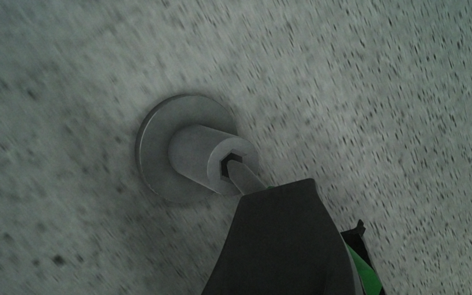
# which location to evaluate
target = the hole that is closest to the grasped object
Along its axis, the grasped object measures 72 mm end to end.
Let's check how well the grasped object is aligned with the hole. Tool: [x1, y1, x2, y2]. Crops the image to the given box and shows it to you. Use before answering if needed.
[170, 100, 290, 220]
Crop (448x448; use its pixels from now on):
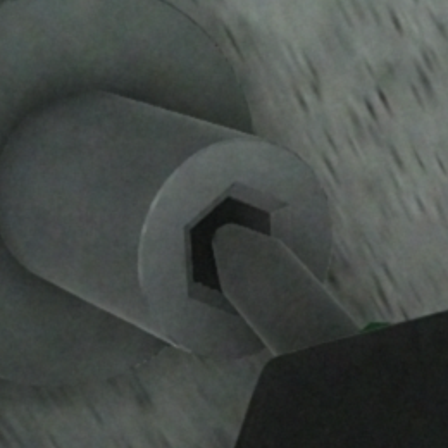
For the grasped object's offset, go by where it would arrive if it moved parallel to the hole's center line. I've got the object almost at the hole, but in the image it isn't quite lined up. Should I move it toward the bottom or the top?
bottom
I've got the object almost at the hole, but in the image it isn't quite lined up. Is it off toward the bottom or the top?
top
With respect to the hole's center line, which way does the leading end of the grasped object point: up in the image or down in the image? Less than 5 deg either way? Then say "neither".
up
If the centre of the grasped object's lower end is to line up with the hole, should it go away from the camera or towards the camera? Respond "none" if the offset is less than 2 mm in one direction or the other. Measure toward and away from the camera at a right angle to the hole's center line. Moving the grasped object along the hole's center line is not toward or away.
away
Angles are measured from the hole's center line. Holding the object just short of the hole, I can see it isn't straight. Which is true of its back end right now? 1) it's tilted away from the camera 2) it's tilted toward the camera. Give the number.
2
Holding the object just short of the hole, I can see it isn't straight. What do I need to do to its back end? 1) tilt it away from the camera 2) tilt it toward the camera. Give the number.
1
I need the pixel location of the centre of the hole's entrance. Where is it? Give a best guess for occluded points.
[240, 250]
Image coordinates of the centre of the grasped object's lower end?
[226, 237]
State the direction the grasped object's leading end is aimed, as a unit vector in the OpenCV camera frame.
[-0.38, -0.40, 0.83]
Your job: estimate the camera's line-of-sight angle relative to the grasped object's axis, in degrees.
35 deg
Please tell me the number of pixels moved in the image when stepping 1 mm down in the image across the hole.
10.4
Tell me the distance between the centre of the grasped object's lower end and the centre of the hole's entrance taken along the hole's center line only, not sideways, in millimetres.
6.1 mm
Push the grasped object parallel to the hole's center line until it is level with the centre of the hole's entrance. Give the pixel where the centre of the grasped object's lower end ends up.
[193, 224]
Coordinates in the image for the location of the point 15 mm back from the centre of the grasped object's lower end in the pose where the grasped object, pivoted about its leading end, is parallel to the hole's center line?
[316, 273]
